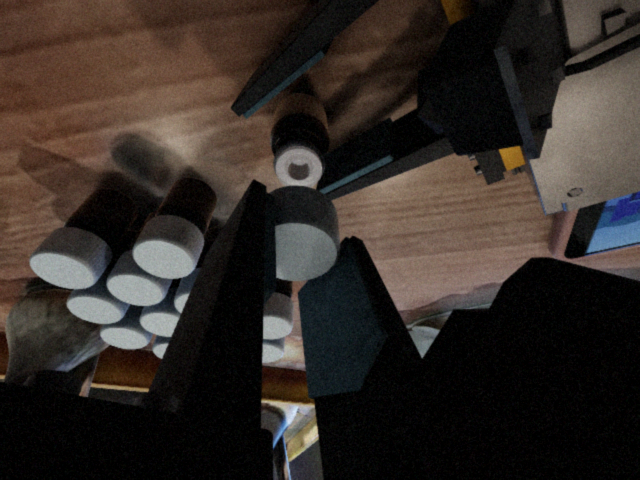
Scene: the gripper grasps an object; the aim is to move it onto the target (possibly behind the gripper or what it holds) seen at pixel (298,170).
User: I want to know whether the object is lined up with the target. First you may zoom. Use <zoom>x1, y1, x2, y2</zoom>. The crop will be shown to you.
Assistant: <zoom>210, 100, 400, 290</zoom>
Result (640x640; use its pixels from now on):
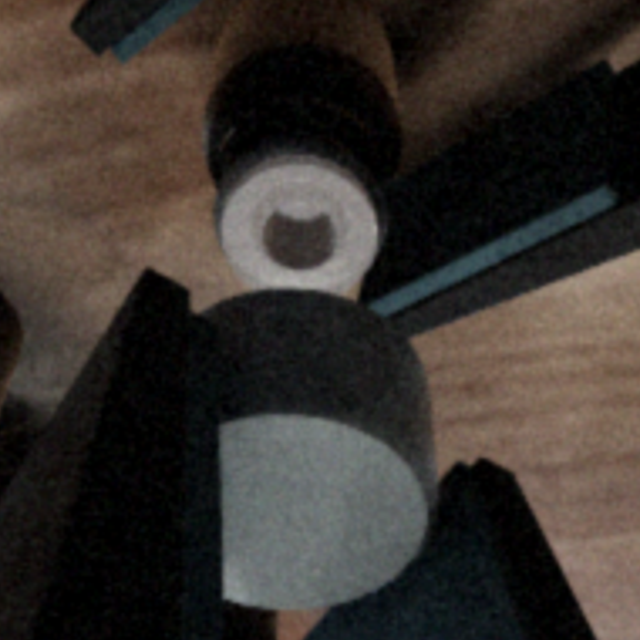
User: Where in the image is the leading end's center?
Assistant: (292, 403)
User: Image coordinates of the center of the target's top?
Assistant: (299, 237)
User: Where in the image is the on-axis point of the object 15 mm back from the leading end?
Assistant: (287, 513)
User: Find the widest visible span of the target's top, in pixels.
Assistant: 157 px
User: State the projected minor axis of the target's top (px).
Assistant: 138 px
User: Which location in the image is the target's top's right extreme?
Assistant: (378, 241)
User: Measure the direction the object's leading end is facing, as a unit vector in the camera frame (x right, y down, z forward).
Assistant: [-0.03, -0.69, 0.72]
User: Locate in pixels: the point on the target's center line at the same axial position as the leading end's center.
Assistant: (296, 344)
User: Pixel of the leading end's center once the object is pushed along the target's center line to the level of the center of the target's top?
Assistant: (296, 294)
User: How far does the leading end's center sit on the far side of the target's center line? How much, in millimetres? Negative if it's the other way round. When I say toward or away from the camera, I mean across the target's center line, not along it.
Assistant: 7.2
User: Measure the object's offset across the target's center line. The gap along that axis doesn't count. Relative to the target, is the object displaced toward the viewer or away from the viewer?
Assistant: Away from the viewer
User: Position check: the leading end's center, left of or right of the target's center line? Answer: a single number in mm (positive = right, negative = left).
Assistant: -0.2
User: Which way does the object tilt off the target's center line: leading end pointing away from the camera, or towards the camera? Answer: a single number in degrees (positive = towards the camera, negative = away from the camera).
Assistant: 1.0
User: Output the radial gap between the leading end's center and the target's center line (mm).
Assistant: 7.2 mm
